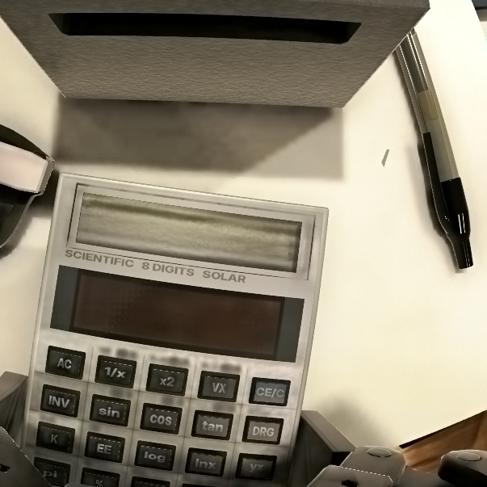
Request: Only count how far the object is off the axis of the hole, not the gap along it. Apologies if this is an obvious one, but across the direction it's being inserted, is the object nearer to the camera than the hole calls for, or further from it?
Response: further
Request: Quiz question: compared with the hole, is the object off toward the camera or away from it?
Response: Away from it
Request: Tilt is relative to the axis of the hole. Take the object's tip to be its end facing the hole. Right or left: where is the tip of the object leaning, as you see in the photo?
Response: right
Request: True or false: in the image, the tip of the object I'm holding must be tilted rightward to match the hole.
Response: False
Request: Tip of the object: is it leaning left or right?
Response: Right.
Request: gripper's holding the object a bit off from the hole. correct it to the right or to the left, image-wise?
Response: to the right
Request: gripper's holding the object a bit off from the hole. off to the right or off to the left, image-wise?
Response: to the left
